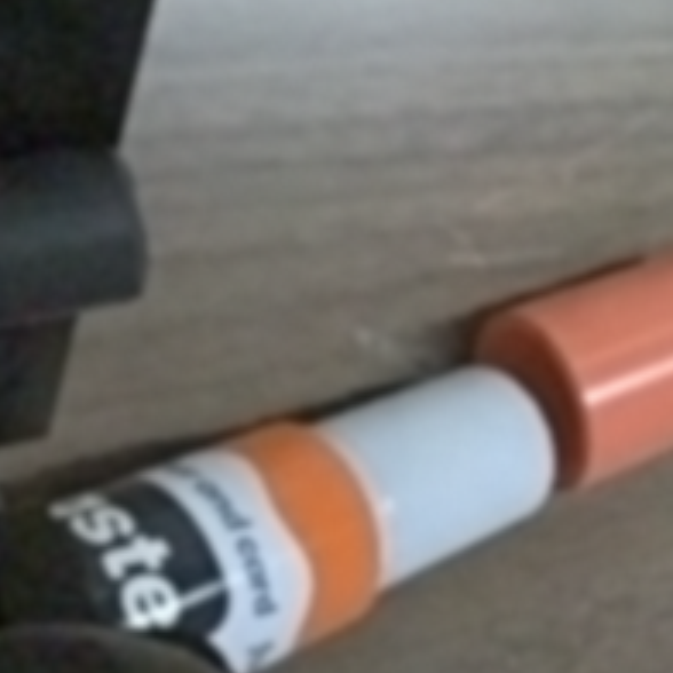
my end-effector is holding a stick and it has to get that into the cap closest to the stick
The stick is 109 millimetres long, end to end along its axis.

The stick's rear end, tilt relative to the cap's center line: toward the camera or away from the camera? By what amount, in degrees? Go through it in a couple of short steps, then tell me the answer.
If it were straight, the stick would be seen about 61° from end-on
It's seen about 46° from end-on
Its rear end leans 61 - 46 = 15° toward the camera, so its leading end points away from the camera
Final answer: Toward, 15°

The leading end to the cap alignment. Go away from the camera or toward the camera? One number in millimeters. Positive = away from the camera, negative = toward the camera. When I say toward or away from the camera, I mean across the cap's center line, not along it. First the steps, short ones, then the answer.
Leading end at (491, 443), cap at (528, 404)
Gap along the axis ≈ 6.0 mm
Pushed straight in, it lands at (528, 428)
Its miss has a component of 9.2 px away from the camera
Scale that way ≈ 3.89 px/mm
Offset = 9.2 / 3.89 = 2.4 mm
Final answer: -2.4

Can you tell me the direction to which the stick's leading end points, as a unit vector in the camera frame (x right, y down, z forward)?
[0.73, -0.24, 0.64]

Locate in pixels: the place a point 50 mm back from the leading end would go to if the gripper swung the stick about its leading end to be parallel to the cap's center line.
(135, 584)
